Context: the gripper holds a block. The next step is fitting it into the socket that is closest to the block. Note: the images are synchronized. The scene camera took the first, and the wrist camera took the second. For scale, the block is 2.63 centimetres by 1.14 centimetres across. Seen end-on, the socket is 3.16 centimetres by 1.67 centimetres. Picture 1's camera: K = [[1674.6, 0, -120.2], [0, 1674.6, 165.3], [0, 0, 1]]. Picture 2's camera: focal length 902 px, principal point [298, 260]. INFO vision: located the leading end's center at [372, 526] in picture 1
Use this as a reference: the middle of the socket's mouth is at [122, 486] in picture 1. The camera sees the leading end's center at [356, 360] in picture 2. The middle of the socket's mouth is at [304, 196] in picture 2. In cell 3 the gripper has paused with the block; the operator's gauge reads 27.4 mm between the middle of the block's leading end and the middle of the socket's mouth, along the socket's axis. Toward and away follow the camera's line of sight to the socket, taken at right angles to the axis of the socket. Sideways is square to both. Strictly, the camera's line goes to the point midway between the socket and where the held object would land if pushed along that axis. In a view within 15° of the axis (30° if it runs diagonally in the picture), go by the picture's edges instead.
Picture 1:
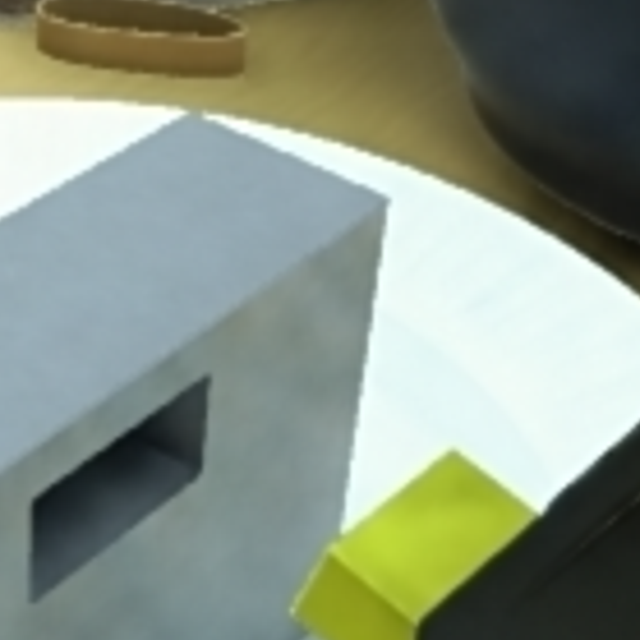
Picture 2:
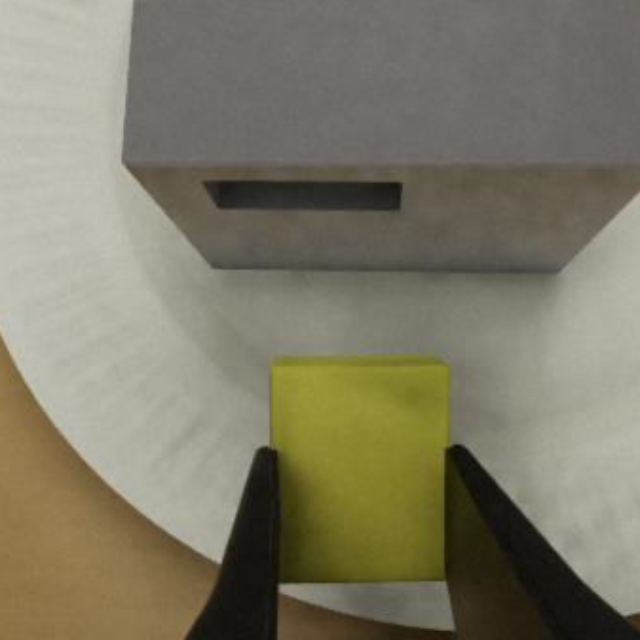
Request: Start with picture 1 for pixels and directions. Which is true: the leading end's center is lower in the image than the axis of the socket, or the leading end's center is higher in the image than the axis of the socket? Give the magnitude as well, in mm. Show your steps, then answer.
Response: Leading end at [372, 526], socket at [122, 486]
Gap along the axis ≈ 27.4 mm
Pushed straight in, it lands at [174, 409]
Its miss has a component of 93.0 px toward the top of the picture
Scale that way ≈ 8.44 px/mm
Offset = 93.0 / 8.44 = 11.0 mm
Answer: Higher, 11.0 mm

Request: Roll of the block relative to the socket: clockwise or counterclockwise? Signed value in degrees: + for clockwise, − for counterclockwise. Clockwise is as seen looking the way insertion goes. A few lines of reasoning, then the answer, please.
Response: Across its leading end, its midline runs from [351, 559] to [393, 491]
Matched to the socket, that would run from [355, 556] to [389, 494]
So it's rolled about 7° clockwise
Answer: 7

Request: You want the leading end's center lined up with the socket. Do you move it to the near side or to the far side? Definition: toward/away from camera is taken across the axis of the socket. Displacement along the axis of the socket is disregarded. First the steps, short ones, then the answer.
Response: Picture 1: leading end at [372, 526], socket at [122, 486]
Picture 2: leading end at [356, 360], socket at [304, 196]
Let g be the gap along the axis, d the offset away from picture 1's camera, and s the offset downward in picture 1
s ≈ -11.0 mm
In picture 1 it looks 24.8 mm out along the axis: 0.89 g + 0.46 d + 0.01 s = 24.8
In picture 2 it looks 8.6 mm across the axis (right is positive): 0.73 d - 0.69 s = 8.6
Solving: g = 27.3 mm, d = 1.4 mm
Answer: Near side

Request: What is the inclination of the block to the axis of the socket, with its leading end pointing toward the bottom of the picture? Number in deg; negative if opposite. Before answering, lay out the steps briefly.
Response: Leading end at [372, 526]
10 mm back along its center line: [448, 588]
If it were straight, that would be at [454, 574]
The difference has a component of 14.8 px toward the bottom of the picture
At about 9.49 px/mm, that's 14.8 / 9.49 = 1.6 mm
Its tail end leans asin(1.6 / 10) = 9° that way, so its leading end points toward the top of the picture
Answer: -9

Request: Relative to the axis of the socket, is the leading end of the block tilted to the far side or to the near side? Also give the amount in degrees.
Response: Near side, 11 degrees

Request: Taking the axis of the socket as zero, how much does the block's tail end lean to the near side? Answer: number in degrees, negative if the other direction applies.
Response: -11
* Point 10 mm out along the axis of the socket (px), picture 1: [188, 529]
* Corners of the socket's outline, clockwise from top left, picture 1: [30, 499], [210, 371], [202, 474], [29, 607]
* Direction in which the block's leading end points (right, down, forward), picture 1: [-0.67, -0.56, 0.49]
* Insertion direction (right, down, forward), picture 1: [-0.67, -0.37, 0.64]
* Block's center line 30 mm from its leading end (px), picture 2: [356, 557]
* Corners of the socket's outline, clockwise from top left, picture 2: [200, 180], [402, 181], [399, 210], [218, 209]
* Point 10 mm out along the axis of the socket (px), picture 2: [302, 255]
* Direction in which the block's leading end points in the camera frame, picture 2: [0.00, -1.00, -0.03]
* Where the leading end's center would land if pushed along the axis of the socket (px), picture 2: [359, 185]
